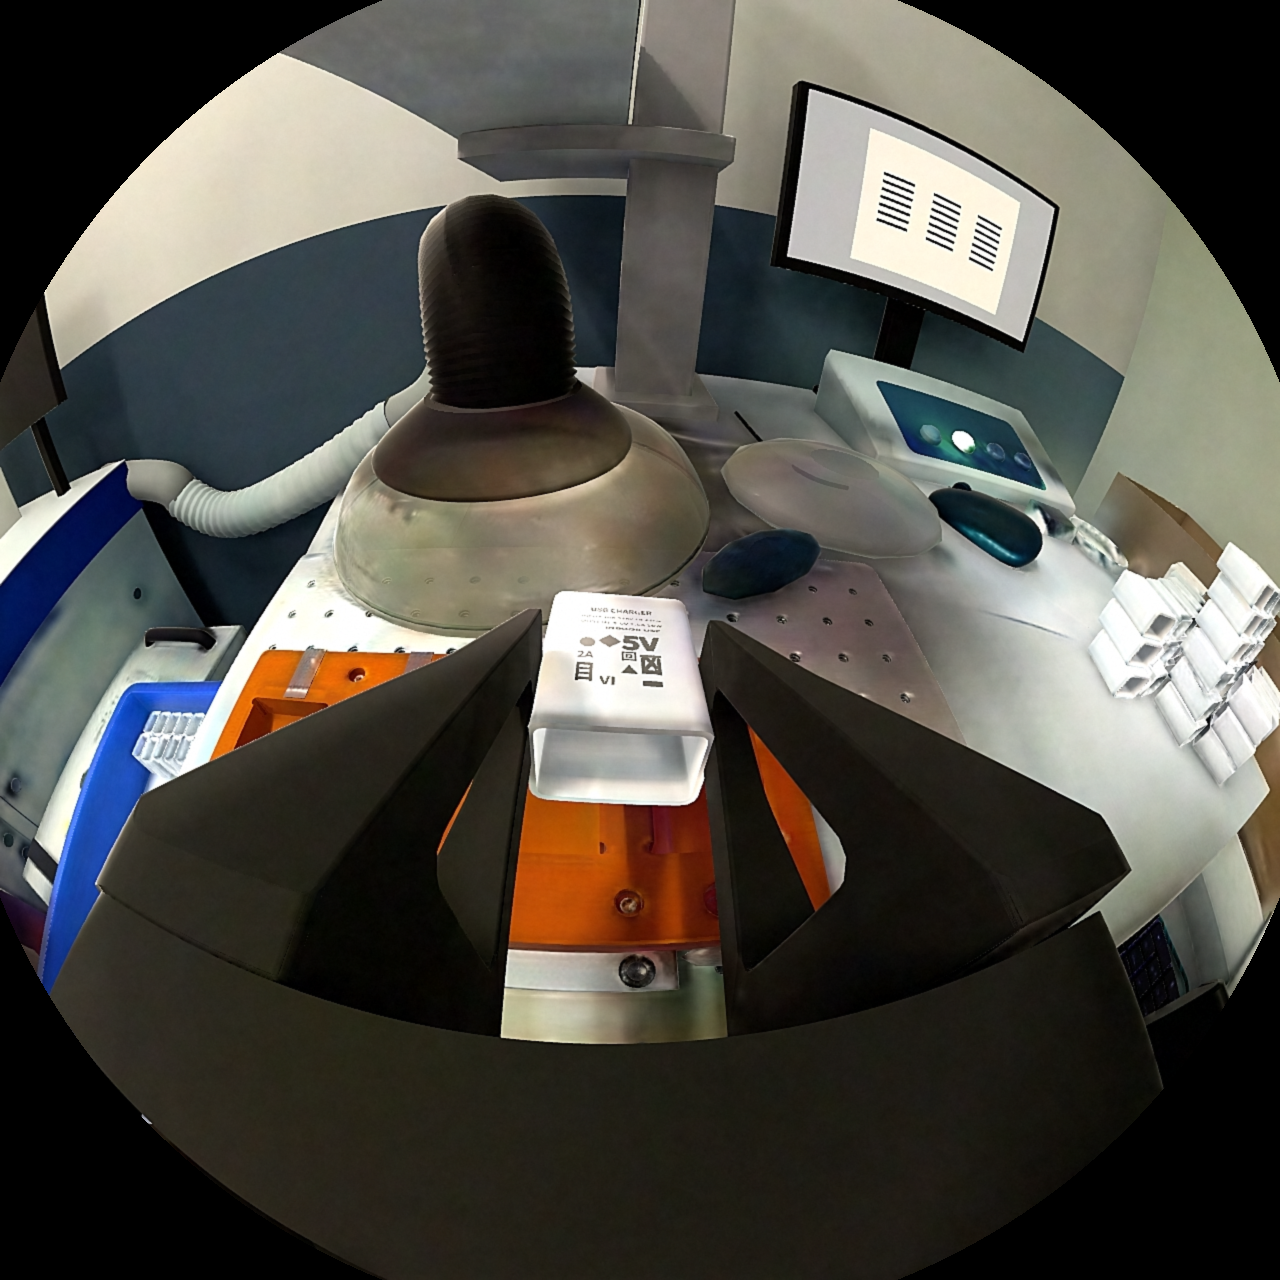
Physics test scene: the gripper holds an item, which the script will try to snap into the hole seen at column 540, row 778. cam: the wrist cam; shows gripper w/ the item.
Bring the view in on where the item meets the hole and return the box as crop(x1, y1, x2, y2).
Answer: crop(310, 500, 860, 1050)
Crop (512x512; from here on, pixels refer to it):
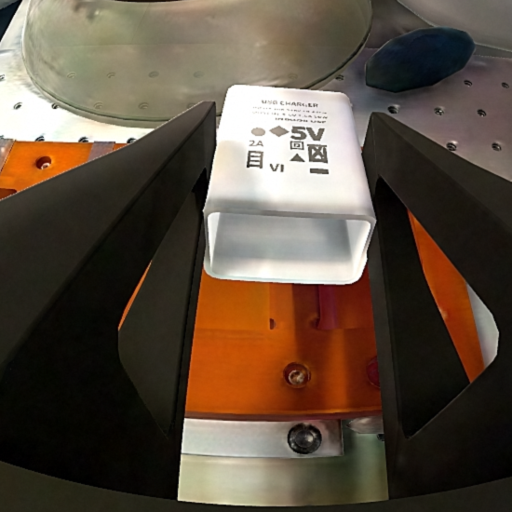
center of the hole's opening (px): (214, 259)
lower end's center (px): (282, 208)
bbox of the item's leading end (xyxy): [208, 147, 355, 284]
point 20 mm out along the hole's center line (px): (207, 226)
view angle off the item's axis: 44°
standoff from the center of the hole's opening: 32.4 mm
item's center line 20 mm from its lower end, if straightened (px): (284, 157)
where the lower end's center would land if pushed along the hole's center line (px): (279, 265)
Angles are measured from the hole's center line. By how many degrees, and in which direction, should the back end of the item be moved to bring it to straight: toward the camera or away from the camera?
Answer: 9°, toward the camera
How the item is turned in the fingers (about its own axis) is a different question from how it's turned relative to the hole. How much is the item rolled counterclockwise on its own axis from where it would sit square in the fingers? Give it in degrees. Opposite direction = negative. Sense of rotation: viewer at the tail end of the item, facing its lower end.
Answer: 0
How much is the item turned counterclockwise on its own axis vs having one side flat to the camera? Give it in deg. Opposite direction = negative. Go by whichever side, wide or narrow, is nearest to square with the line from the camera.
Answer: 4
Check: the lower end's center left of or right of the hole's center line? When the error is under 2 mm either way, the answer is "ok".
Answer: right
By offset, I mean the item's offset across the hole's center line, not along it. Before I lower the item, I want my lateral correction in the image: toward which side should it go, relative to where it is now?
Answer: The left.
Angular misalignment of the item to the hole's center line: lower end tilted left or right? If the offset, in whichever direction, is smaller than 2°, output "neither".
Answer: left
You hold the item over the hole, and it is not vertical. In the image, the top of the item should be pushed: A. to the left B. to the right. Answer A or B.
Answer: A
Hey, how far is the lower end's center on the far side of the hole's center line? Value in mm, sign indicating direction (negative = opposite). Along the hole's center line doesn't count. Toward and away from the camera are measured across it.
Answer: -4.0
